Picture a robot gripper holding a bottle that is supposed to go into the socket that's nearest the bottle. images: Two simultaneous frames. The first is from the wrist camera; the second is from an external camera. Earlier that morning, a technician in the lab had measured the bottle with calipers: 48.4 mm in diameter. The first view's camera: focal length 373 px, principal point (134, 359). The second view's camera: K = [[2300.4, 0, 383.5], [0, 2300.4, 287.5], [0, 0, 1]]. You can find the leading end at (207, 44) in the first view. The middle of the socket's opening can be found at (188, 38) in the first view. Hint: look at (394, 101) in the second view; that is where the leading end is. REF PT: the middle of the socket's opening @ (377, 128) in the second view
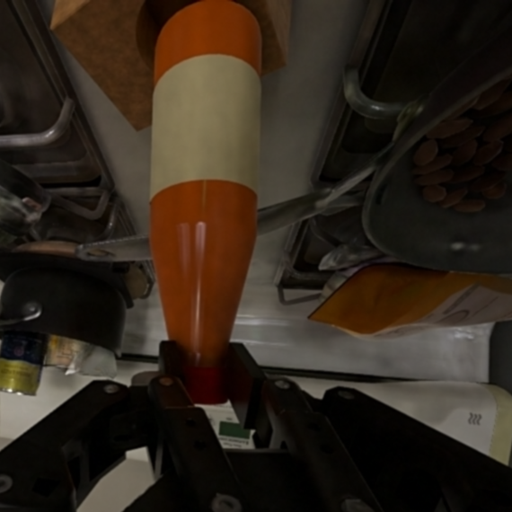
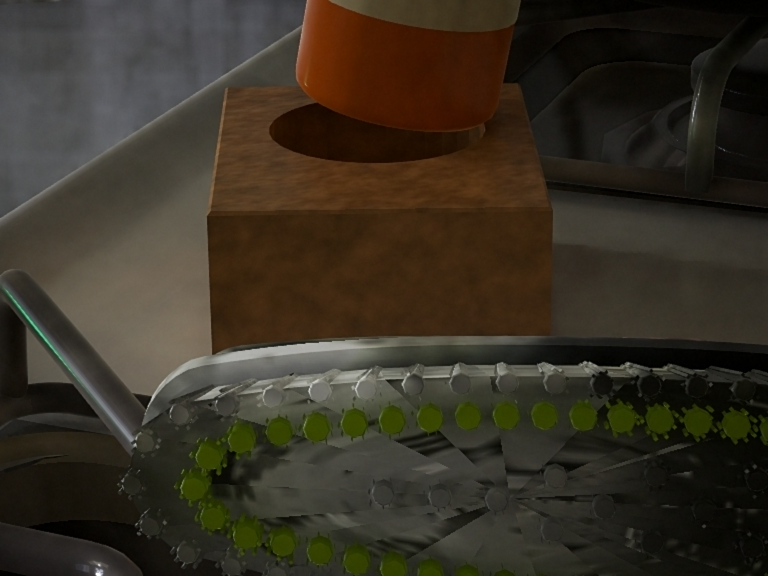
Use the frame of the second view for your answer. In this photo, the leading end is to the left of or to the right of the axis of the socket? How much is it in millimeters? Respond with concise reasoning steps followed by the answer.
Leading end at (394, 101), socket at (377, 128)
Gap along the axis ≈ 4.0 mm
Pushed straight in, it lands at (394, 117)
Its miss has a component of 17.4 px to the right
Scale that way ≈ 4.3 px/mm
Offset = 17.4 / 4.3 = 4.0 mm
So: right, 4.0 mm

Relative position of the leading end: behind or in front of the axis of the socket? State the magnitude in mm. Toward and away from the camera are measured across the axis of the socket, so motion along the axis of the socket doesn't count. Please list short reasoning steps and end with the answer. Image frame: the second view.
The second view: leading end at (394, 101), socket at (377, 128)
The first view: leading end at (207, 44), socket at (188, 38)
Let g be the gap along the axis, d the offset away from the second view's camera, and s the offset to the right in the second view
s ≈ 4.1 mm
In the second view it looks 6.3 mm out along the axis: 0.95 g + 0.31 d = 6.3
In the first view it looks 9.0 mm across the axis (right is positive): 0.82 d + 0.57 s = 9.0
Solving: g = 4.0 mm, d = 8.1 mm
So: behind, 8.1 mm

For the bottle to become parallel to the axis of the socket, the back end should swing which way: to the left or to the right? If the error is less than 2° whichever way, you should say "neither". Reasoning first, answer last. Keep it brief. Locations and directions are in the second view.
Leading end at (394, 101)
20 mm back along its center line: (409, 19)
If it were straight, that would be at (393, 18)
The difference has a component of 15.6 px to the right
At about 4.34 px/mm, that's 15.6 / 4.34 = 3.6 mm
Its back end leans asin(3.6 / 20) = 10° that way, so its leading end points to the left
So: left

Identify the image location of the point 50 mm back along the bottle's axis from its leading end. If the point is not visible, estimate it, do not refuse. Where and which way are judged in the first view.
(204, 151)

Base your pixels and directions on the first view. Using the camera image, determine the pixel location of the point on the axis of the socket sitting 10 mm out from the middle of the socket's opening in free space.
(185, 56)

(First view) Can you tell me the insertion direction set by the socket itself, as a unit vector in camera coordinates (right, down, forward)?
[0.14, -0.98, 0.16]

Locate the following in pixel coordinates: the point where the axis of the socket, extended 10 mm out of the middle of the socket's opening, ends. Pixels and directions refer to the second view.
(376, 86)

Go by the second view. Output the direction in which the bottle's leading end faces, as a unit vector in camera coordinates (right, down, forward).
[-0.17, 0.91, 0.37]

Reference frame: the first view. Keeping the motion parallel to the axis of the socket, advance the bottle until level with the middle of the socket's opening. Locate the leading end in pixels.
(208, 37)
